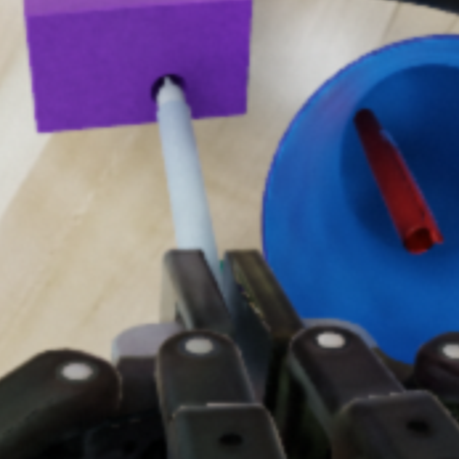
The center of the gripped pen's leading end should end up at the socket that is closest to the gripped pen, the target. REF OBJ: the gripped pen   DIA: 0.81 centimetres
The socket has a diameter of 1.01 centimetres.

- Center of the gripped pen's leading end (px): (167, 77)
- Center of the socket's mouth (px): (169, 90)
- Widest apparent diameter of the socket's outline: 39 px
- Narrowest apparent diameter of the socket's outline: 32 px
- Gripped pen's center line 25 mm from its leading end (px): (179, 143)
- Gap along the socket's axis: 1.2 mm
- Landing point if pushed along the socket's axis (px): (166, 75)
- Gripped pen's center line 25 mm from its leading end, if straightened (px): (184, 134)
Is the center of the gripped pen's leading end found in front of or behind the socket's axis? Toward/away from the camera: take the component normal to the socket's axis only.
In front
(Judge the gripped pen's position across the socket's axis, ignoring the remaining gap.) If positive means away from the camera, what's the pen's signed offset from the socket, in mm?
-4.9 mm
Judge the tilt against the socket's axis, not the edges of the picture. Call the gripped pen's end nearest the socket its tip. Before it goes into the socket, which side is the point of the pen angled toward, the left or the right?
It's angled toward the right.
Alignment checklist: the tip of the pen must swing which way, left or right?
left
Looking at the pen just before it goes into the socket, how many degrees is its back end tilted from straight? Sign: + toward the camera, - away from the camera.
-4.5°
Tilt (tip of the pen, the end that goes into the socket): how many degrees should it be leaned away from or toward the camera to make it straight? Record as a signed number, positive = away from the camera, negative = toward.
4.5°
